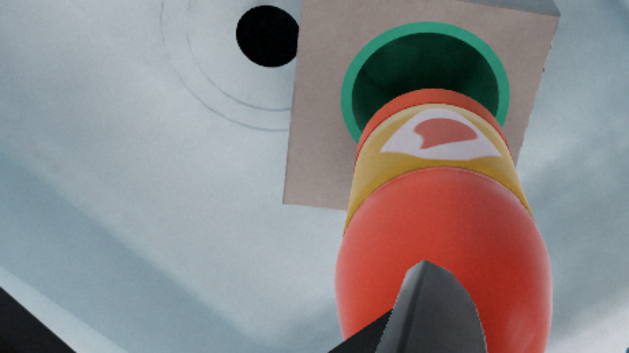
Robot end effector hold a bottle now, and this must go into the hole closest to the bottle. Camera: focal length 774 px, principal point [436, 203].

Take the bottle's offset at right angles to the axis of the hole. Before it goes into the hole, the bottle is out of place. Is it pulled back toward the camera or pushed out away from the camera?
Pushed out
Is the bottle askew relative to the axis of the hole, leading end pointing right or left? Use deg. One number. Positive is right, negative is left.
0.7
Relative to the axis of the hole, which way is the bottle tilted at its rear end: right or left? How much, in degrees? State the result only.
left, 0.7 degrees
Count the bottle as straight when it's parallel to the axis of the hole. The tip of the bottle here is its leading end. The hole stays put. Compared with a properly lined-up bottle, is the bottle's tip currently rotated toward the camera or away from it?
The tip is rotated 12.4° away from the camera.
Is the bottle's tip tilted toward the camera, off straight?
No.
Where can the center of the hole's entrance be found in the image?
[425, 102]
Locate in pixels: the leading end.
[432, 160]
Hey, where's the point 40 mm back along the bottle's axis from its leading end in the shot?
[439, 240]
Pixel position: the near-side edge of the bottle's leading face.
[423, 87]
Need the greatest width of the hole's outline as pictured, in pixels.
148 px
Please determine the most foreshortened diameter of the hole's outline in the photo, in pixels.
131 px
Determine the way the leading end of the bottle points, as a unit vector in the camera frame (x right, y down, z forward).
[-0.03, -0.39, 0.92]
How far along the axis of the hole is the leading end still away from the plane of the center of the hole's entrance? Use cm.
1.51 cm
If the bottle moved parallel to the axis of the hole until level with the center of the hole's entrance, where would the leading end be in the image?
[428, 126]
